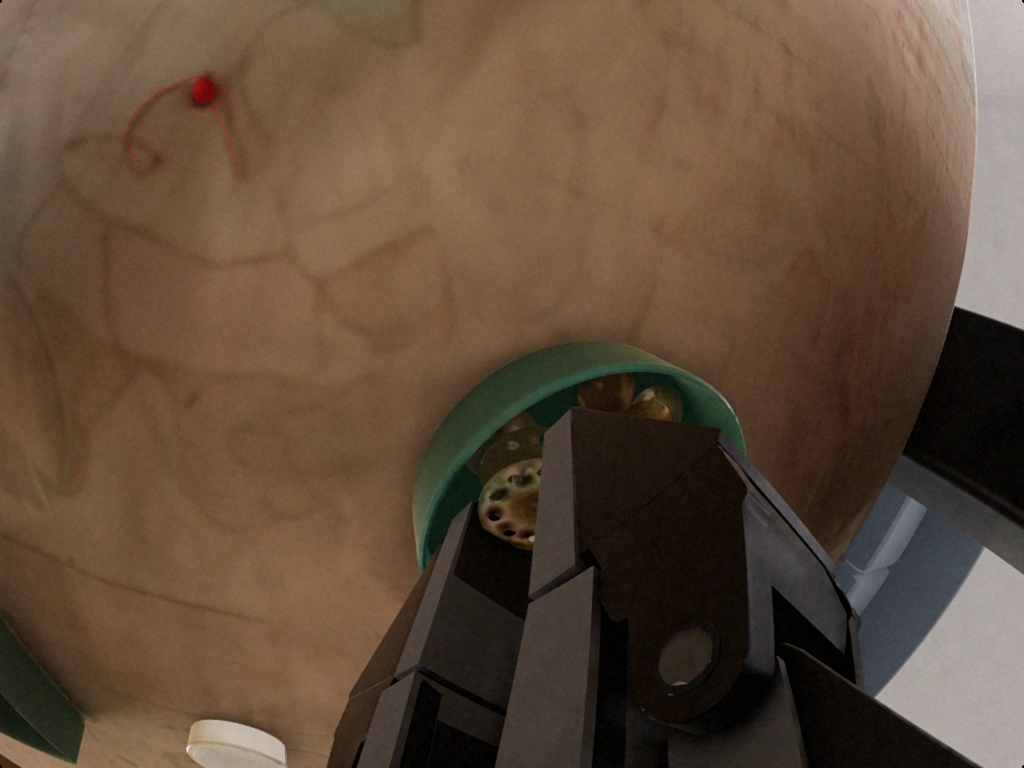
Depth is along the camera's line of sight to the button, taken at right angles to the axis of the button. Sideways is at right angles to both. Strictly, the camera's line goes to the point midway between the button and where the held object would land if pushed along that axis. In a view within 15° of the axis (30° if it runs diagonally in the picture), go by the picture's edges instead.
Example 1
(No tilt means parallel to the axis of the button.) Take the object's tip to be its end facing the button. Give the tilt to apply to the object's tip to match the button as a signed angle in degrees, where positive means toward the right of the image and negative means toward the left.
-16°
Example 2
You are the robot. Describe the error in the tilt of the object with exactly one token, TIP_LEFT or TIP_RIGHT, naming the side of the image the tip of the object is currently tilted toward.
TIP_RIGHT
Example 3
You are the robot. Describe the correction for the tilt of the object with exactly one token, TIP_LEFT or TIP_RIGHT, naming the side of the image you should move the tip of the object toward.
TIP_LEFT
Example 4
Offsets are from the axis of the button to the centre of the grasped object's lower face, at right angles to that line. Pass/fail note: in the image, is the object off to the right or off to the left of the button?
Off to the right
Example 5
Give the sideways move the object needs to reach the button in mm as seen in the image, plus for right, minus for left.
-2.6 mm
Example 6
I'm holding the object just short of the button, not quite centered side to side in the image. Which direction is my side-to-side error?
Rightward.
